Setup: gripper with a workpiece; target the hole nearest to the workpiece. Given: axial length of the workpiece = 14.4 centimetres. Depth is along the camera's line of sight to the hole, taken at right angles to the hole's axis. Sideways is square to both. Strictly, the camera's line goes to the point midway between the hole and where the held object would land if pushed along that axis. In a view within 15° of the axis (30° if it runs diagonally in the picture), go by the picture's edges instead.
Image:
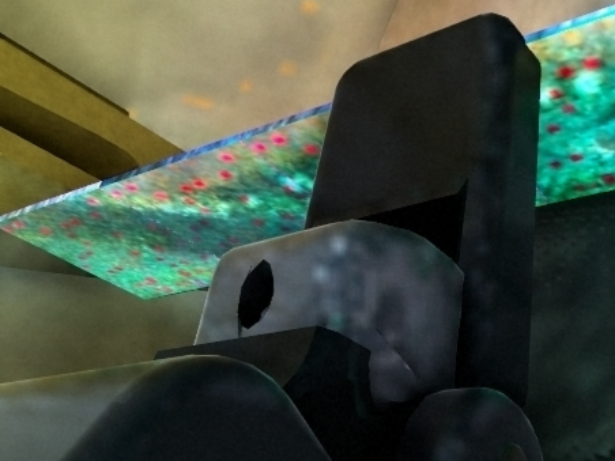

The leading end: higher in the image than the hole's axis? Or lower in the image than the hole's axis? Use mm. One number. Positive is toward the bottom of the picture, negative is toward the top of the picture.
23.9
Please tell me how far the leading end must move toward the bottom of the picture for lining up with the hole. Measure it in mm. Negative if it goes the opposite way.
-23.9
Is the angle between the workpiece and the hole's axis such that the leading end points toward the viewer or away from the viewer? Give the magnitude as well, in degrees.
4.5° toward
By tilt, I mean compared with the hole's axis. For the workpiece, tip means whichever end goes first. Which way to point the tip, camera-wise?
Away from the camera.
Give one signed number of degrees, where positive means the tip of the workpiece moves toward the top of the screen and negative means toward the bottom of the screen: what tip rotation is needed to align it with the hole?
-2.6
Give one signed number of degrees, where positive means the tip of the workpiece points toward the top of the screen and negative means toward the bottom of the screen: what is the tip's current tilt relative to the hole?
2.6
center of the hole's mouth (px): [45, 127]
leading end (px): [85, 258]
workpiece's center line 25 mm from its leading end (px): [178, 234]
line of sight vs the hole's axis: 30.5°
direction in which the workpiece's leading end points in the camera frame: [-0.83, 0.22, 0.51]
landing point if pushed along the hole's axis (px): [80, 260]
